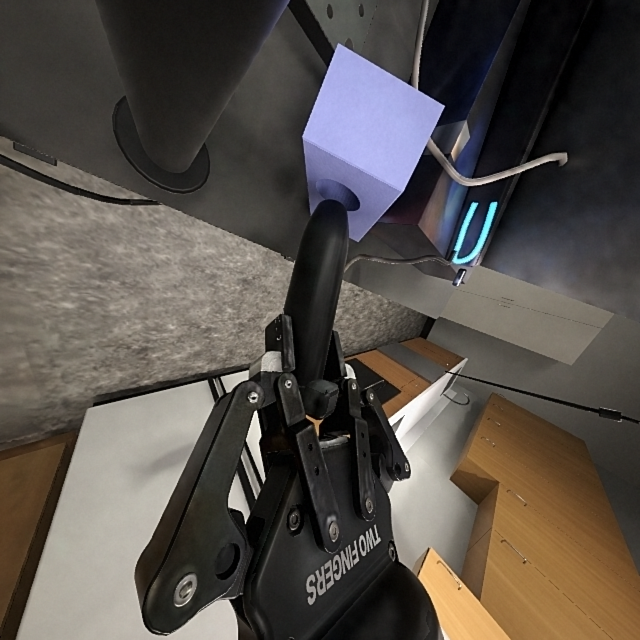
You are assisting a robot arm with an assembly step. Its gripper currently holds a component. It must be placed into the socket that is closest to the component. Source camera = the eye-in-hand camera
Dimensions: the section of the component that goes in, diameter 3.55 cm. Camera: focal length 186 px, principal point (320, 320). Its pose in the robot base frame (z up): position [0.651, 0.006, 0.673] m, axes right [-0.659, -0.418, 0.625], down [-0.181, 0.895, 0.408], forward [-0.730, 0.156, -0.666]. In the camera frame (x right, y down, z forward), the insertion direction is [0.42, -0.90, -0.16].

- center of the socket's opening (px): (338, 196)
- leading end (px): (332, 209)
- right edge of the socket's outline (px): (359, 208)
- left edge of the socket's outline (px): (315, 184)
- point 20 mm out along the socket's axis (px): (327, 221)
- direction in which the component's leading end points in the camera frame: [0.21, -0.97, 0.13]
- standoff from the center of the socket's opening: 8.7 mm
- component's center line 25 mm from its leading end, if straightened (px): (319, 239)
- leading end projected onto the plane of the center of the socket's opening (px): (336, 199)
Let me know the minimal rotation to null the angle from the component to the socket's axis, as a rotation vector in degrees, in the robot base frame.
[-21, 0, 3]
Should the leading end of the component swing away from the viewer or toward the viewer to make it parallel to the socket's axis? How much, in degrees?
19° toward
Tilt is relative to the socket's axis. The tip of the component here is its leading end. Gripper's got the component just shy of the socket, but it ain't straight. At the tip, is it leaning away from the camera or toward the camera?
Away
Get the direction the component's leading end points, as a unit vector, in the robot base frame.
[-0.06, -0.93, -0.35]
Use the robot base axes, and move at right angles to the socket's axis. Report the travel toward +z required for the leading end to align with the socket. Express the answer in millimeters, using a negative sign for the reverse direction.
4.0
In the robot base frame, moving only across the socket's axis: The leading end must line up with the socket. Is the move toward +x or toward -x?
+x
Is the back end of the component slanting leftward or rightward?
It slants rightward.
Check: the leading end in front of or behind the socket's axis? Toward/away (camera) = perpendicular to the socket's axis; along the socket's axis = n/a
behind
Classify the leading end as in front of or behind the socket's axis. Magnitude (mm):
5.1 mm behind
